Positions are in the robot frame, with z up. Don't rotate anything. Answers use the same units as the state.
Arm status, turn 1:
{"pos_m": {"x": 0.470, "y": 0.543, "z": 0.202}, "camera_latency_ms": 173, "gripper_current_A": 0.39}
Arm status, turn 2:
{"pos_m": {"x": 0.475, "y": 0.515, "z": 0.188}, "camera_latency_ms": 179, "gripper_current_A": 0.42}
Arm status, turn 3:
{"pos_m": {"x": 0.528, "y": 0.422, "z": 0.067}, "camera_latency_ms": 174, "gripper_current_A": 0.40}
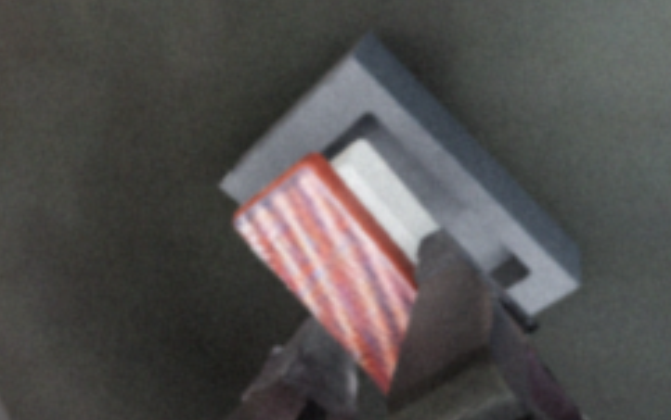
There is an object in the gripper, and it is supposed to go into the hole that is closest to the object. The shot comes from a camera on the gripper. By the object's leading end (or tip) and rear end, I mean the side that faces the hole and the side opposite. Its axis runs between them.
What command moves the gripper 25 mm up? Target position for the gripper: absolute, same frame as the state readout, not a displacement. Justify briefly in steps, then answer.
Now at {"x": 0.528, "y": 0.422, "z": 0.067}
Move by {"x": 0.000, "y": 0.000, "z": 0.025}
x: 0.528 + 0.000 = 0.528
y: 0.422 + 0.000 = 0.422
z: 0.067 + 0.025 = 0.092
So: {"x": 0.528, "y": 0.422, "z": 0.092}
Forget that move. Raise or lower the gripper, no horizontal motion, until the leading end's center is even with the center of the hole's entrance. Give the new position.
{"x": 0.528, "y": 0.422, "z": 0.034}
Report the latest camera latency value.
174 ms
